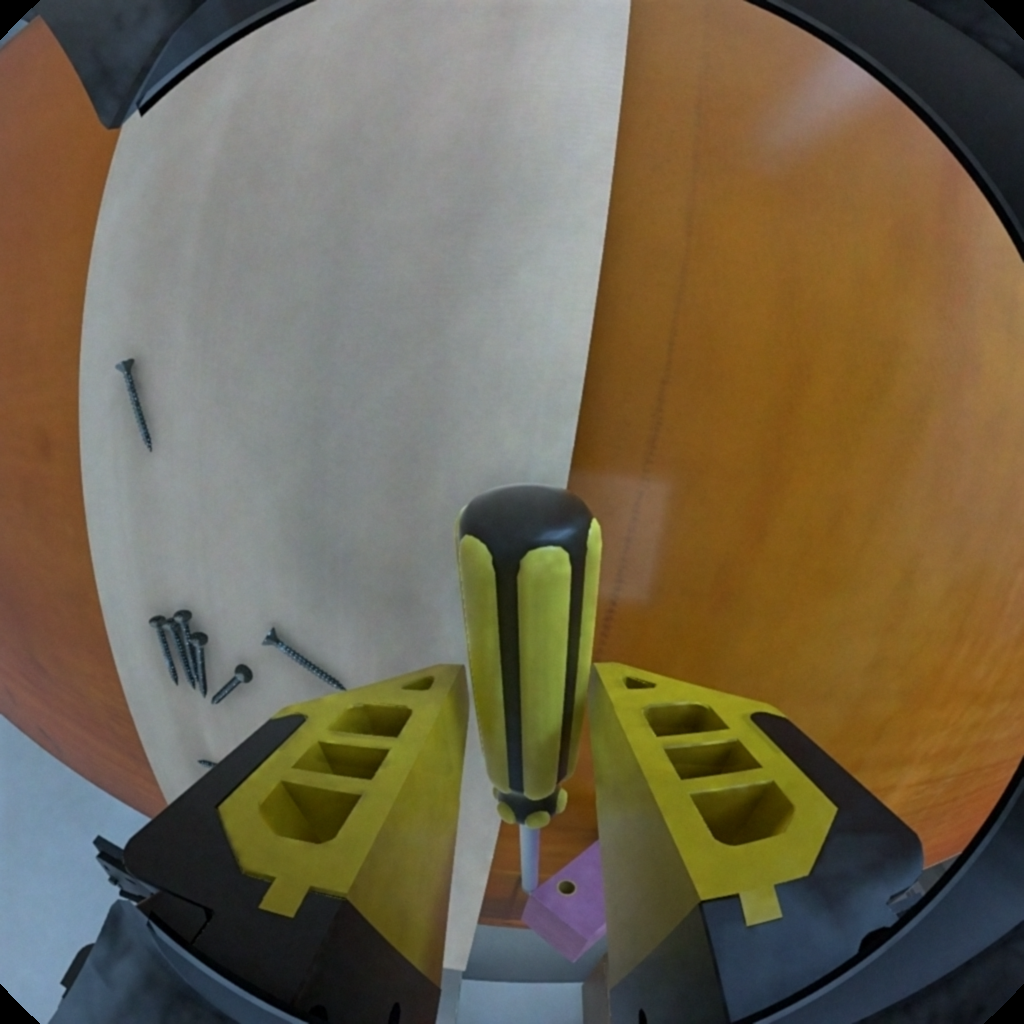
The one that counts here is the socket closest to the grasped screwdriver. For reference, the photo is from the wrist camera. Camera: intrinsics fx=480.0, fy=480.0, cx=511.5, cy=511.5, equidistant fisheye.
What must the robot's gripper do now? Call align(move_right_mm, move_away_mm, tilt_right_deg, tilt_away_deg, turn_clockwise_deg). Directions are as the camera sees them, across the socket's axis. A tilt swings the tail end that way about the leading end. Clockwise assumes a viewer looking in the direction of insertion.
align(12.9, 11.1, 4, 13, 0)
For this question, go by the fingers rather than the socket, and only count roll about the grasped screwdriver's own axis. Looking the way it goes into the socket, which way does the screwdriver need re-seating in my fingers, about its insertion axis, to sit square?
Counterclockwise
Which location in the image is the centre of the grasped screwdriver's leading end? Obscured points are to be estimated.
(529, 893)
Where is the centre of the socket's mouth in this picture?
(566, 887)
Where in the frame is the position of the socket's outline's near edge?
(564, 894)
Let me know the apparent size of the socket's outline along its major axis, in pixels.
17
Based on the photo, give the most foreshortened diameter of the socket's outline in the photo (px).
13
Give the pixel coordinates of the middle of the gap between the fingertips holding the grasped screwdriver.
(528, 684)
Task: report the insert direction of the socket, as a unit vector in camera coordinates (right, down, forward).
[-0.12, 0.96, 0.27]
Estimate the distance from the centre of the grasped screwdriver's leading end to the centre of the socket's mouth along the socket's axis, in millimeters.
5
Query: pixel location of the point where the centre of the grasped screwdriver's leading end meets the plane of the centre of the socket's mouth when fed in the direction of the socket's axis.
(528, 898)
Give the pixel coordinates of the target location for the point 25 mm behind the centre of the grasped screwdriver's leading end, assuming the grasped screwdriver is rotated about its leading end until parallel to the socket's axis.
(540, 862)
